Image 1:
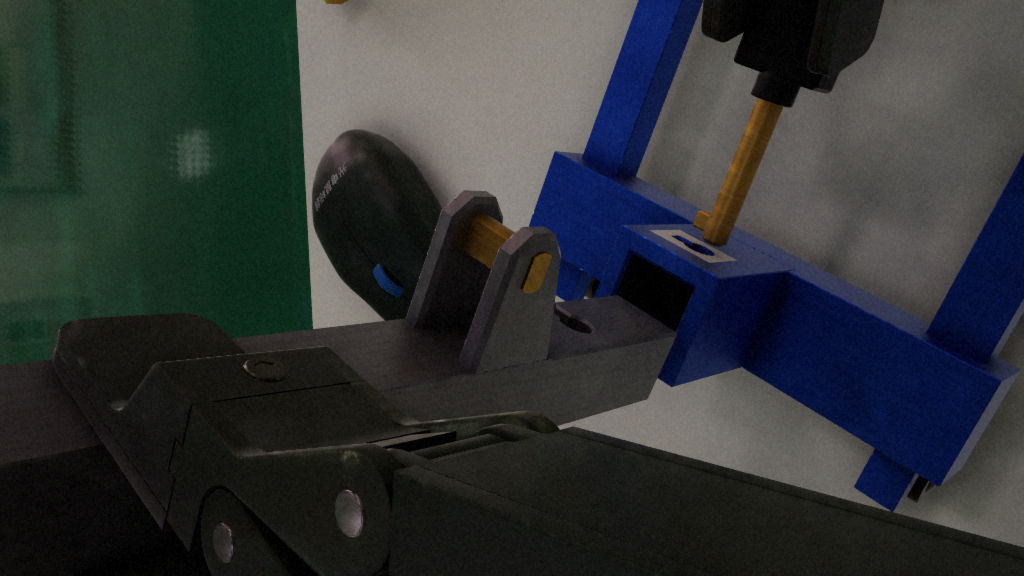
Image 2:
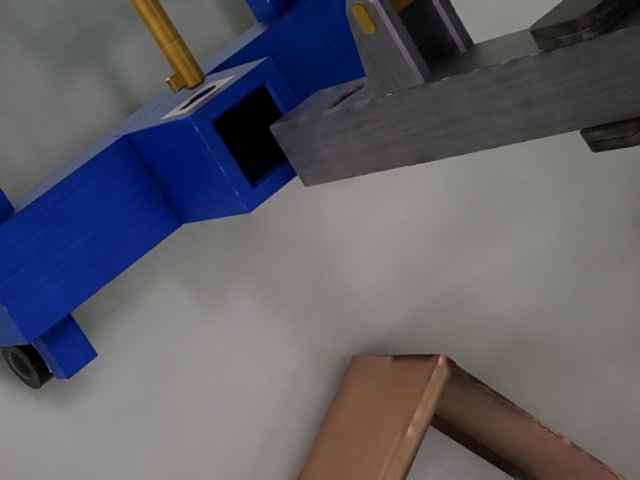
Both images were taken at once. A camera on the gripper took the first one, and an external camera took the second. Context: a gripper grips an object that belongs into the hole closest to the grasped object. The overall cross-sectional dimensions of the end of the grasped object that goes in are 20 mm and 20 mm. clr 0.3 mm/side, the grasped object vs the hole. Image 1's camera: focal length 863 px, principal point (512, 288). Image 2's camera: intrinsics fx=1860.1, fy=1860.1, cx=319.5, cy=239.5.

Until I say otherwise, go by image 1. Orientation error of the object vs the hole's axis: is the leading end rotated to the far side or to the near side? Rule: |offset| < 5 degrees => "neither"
neither
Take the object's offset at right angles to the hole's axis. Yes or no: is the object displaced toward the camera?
Yes
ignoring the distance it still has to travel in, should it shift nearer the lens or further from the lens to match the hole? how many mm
further from the lens, 0.8 mm
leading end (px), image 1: (632, 346)
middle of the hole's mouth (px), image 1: (646, 304)
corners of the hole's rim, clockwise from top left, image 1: (630, 251), (694, 287), (663, 359), (602, 320)
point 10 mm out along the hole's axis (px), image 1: (625, 307)
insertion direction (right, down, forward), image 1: [0.66, -0.06, 0.75]
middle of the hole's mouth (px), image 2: (259, 134)
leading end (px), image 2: (310, 139)
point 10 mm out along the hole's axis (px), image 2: (277, 129)
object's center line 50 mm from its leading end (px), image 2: (413, 113)
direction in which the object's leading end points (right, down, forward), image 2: [-0.53, 0.09, 0.85]
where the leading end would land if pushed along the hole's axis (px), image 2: (290, 143)
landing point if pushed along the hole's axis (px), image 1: (655, 342)
